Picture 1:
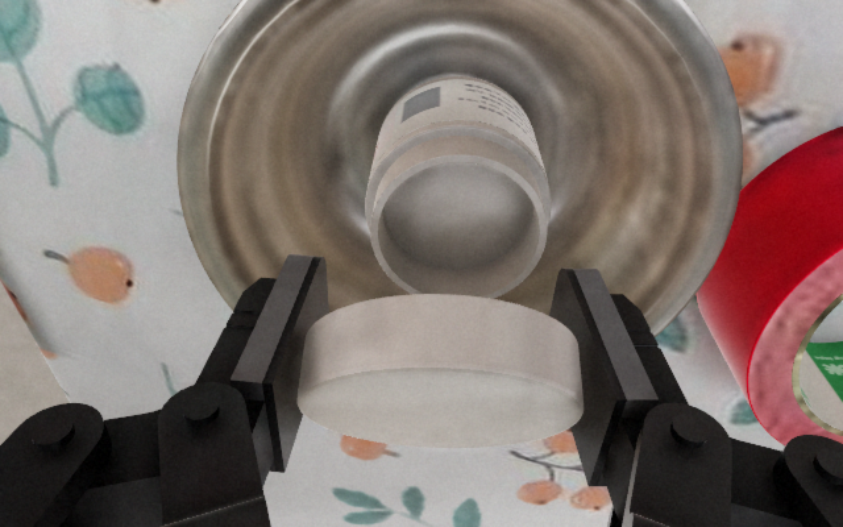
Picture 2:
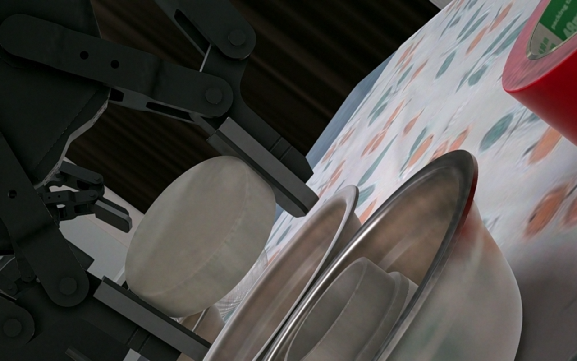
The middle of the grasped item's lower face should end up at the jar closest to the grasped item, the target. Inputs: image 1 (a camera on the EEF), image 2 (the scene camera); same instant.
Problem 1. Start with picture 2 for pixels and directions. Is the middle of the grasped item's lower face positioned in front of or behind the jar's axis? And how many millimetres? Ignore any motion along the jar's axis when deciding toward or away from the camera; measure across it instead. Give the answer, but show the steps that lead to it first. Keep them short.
Picture 2: leading end at (211, 245), jar at (324, 312)
Picture 1: leading end at (440, 352), jar at (458, 236)
Let g be the gap along the axis, d the offset away from picture 2's camera, and s the offset downward in picture 2
s ≈ 3.8 mm
In picture 2 it looks 39.6 mm out along the axis: 0.98 g + 0.2 d = 39.6
In picture 1 it looks 22.0 mm out along the axis: 0.53 g - 0.83 d - 0.16 s = 22.0
Solving: g = 40.7 mm, d = -1.3 mm
Answer: 1.3 mm in front
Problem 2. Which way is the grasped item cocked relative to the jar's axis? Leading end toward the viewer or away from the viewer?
away
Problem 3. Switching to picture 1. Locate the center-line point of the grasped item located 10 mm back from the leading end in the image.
(439, 404)
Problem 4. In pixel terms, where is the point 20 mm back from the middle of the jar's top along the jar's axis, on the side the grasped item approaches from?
(459, 285)
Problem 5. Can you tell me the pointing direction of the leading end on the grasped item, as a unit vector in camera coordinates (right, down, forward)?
[0.04, -0.87, 0.49]
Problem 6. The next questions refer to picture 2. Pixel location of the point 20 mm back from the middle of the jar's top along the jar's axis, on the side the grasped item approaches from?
(272, 274)
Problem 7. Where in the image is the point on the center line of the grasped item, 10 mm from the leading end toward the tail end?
(189, 227)
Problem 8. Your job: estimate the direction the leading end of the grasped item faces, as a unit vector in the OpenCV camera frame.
[0.63, 0.58, 0.52]
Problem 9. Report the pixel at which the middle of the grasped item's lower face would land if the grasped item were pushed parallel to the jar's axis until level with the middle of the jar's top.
(317, 323)
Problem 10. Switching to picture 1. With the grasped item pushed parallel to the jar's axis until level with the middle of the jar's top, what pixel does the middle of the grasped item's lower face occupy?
(441, 238)
